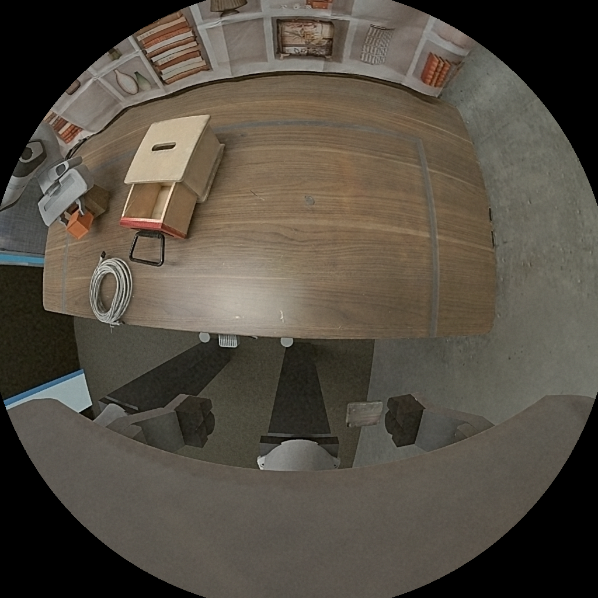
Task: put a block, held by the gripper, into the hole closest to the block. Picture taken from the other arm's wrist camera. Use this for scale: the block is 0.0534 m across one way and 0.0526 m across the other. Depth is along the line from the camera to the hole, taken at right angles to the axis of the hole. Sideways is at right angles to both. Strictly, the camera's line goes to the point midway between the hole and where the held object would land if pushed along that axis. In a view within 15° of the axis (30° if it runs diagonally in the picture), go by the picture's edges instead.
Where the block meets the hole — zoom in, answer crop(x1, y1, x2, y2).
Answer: crop(40, 170, 140, 270)
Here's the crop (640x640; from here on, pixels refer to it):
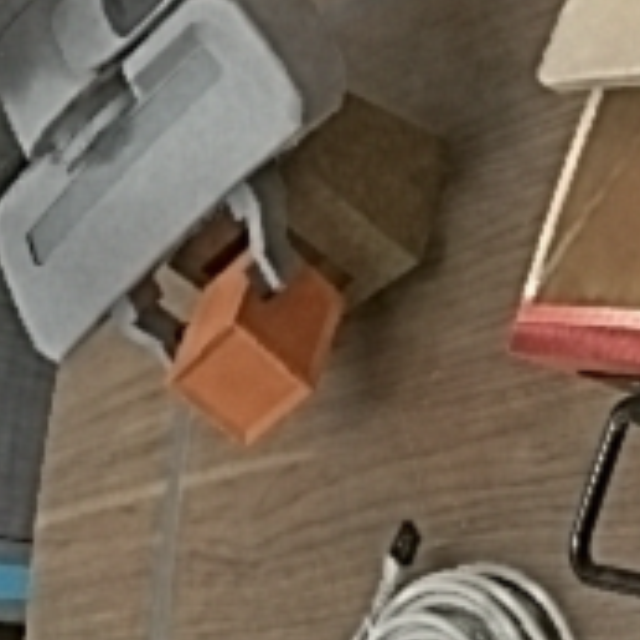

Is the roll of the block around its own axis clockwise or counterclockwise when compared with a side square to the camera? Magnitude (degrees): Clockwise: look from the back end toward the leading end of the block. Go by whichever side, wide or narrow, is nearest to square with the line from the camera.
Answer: 24° clockwise

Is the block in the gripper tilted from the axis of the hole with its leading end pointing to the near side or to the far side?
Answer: far side

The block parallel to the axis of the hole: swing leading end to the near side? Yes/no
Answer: yes

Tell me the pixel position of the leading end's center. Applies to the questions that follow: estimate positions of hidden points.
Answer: (273, 294)

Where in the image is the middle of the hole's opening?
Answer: (275, 273)

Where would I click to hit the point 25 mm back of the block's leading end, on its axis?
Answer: (257, 336)

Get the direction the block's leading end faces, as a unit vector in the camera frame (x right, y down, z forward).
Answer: [-0.31, -0.89, 0.34]

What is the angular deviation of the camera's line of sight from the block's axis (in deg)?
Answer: 46

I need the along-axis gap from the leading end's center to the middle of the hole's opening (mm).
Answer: 11

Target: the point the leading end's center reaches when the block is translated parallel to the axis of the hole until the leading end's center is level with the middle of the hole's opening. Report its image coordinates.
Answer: (280, 274)

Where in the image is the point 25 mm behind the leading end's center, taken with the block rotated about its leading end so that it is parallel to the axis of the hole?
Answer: (257, 342)
